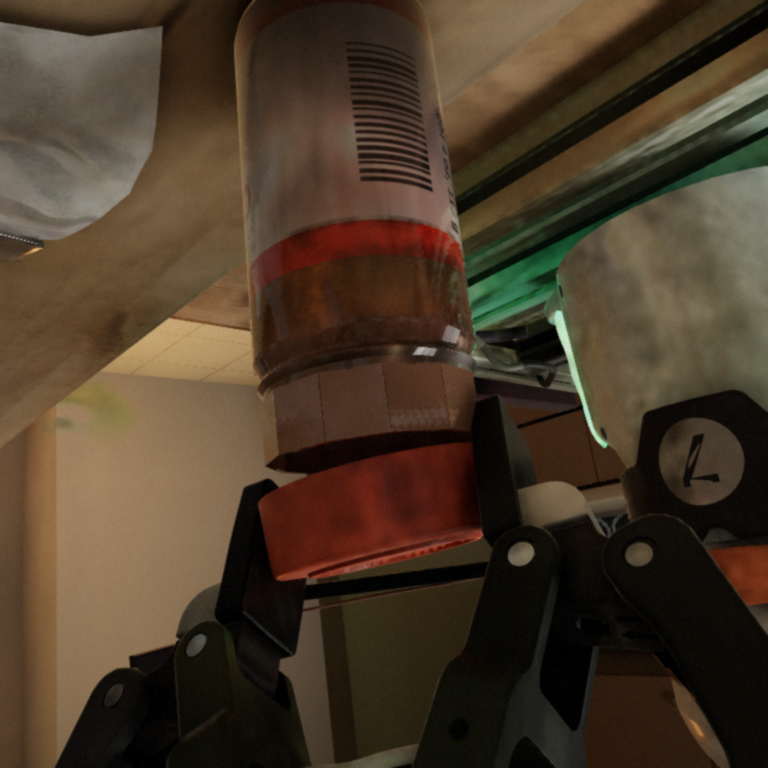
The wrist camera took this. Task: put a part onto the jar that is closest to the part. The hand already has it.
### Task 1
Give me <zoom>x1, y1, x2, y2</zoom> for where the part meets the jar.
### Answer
<zoom>190, 320, 600, 730</zoom>
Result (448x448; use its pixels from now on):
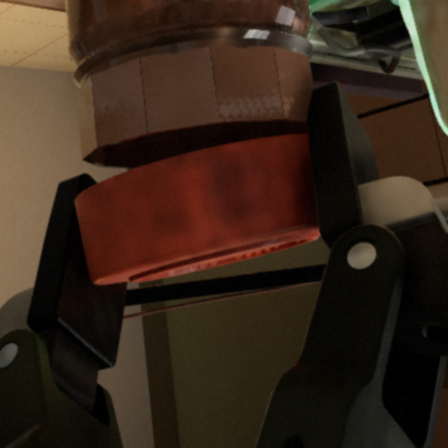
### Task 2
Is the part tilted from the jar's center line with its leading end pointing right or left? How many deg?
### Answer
left, 6.0 degrees
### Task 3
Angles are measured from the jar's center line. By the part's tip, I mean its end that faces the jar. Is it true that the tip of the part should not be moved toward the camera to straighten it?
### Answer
No
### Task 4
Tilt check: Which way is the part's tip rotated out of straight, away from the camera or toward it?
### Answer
The tip is rotated 1.6° away from the camera.
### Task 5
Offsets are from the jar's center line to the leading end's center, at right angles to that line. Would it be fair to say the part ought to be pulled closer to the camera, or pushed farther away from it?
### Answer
pulled
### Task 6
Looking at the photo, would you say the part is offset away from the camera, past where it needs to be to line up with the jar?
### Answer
Yes
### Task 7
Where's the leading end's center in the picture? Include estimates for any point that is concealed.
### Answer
(206, 173)
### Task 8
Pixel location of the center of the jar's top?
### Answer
(203, 147)
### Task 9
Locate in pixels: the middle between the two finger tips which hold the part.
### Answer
(213, 150)
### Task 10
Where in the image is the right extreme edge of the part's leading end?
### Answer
(335, 142)
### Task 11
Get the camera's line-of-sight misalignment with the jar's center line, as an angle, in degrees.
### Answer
80.8 degrees
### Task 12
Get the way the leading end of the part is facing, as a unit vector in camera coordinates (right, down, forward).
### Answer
[-0.23, -0.93, 0.28]
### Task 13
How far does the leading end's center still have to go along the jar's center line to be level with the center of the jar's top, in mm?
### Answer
5 mm
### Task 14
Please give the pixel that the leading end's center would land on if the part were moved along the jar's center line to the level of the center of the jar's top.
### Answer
(203, 149)
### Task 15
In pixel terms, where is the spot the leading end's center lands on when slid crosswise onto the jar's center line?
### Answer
(206, 170)
